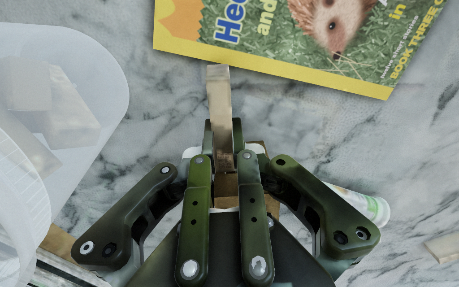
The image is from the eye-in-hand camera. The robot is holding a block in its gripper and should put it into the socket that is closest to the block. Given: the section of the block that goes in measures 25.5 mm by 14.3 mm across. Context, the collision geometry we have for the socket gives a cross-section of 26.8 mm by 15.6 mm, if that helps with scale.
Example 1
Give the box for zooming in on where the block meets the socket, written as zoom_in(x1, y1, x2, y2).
zoom_in(60, 30, 260, 230)
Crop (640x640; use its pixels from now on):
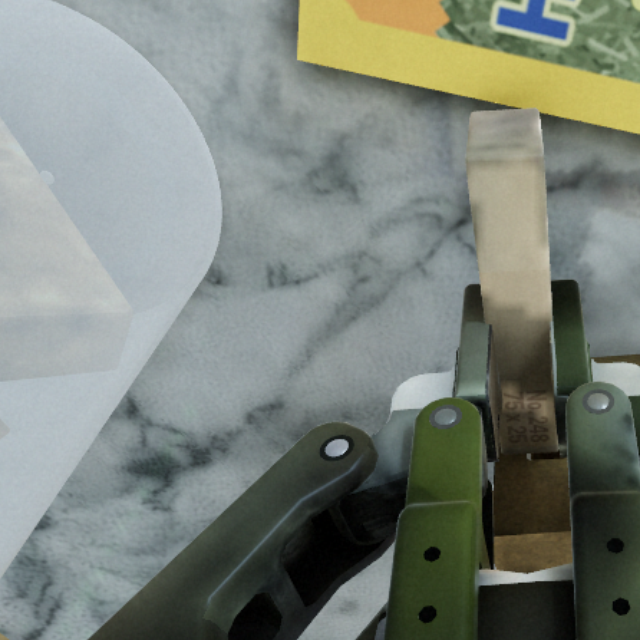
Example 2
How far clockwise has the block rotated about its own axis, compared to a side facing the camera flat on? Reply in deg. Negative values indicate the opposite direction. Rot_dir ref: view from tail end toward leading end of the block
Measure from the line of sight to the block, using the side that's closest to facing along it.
2
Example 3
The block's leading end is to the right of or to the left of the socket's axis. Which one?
left
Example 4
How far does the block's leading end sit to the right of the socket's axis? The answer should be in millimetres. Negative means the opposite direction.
-6.9
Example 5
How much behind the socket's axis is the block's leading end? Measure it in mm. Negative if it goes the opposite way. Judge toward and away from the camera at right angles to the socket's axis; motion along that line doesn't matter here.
0.5
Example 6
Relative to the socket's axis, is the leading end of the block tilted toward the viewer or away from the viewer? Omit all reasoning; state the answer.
away
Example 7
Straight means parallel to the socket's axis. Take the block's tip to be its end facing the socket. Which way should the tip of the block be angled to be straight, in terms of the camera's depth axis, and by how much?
Toward the camera, 8°
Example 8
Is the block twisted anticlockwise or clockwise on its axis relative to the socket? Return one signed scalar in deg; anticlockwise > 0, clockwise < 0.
0
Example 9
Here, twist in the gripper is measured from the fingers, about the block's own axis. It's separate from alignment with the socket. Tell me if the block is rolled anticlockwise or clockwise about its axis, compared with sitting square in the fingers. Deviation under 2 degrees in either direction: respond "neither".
neither
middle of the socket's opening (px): (556, 426)
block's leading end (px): (528, 419)
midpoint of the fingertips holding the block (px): (525, 312)
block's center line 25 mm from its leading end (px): (521, 342)
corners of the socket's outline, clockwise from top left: (525, 400), (582, 396), (591, 456), (526, 461)
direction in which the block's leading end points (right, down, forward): [0.05, 0.78, 0.62]
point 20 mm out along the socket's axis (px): (551, 360)
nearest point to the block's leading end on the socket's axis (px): (555, 418)
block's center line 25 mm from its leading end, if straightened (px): (520, 334)
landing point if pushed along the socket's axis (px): (529, 427)
